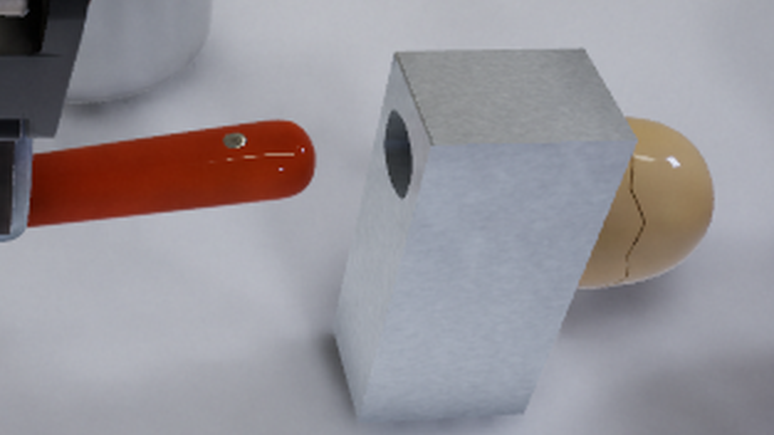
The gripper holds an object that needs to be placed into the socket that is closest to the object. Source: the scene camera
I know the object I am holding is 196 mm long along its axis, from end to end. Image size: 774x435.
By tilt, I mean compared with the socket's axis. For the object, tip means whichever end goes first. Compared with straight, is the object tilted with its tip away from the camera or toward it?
It's tilted with its tip toward the camera.

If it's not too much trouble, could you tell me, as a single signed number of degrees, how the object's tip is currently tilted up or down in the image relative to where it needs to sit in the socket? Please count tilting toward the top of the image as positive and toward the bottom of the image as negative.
+6.1°

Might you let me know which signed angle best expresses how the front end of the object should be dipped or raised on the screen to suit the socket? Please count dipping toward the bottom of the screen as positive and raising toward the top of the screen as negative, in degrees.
+6.1°

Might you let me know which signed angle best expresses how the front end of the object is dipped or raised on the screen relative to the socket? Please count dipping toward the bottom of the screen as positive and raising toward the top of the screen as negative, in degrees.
-6.1°
